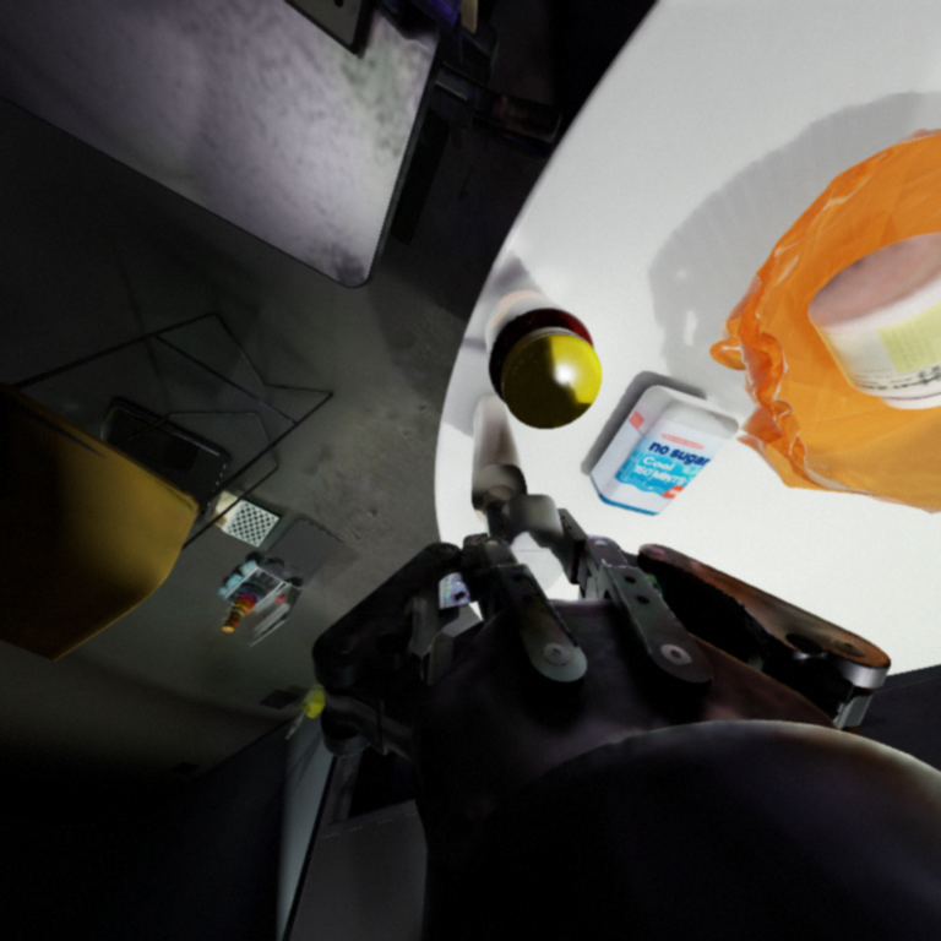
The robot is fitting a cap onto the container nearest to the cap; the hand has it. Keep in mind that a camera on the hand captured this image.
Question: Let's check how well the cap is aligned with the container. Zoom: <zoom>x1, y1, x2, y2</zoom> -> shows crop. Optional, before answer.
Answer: <zoom>460, 450, 600, 590</zoom>
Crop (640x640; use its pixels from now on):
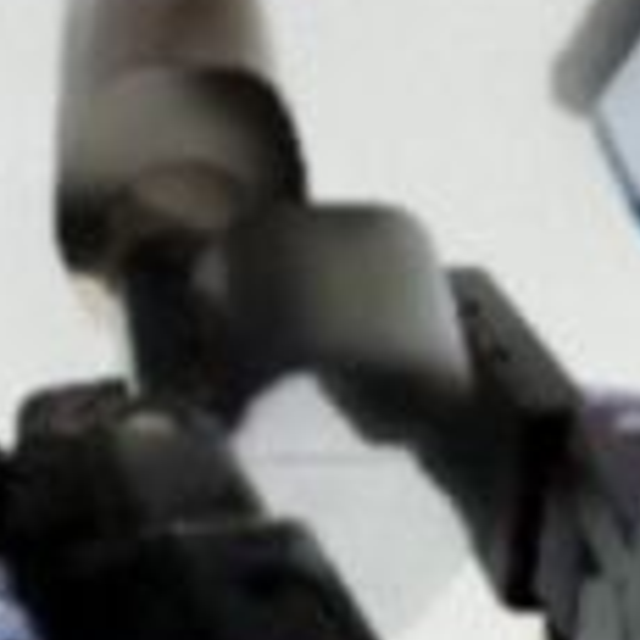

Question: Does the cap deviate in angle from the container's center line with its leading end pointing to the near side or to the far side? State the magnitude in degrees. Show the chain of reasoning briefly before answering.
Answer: If it were straight, the cap would be seen about 47° from end-on
It's seen about 48° from end-on
Its tail end leans 48 - 47 = 1° to the far side, so its leading end points to the near side
So: 1 deg to the near side

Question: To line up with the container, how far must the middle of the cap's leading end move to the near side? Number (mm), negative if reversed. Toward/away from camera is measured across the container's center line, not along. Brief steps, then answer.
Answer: Leading end at (306, 353), container at (189, 285)
Gap along the axis ≈ 9.8 mm
Pushed straight on, it lands at (295, 292)
Its miss has a component of 19.7 px to the far side
Scale that way ≈ 6.18 px/mm
Offset = 19.7 / 6.18 = 3.2 mm
So: 3.2

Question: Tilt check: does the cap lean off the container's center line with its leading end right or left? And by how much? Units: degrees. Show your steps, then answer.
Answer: Leading end at (306, 353)
20 mm back along its center line: (338, 500)
If it were straight, that would be at (333, 497)
The difference has a component of 4.2 px right
At about 10.0 px/mm, that's 4.2 / 10.0 = 0.4 mm
Its tail end leans asin(0.4 / 20) = 1° that way, so its leading end points left
So: 1 deg left

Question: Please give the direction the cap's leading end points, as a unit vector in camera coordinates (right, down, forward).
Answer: [-0.01, -0.60, 0.80]
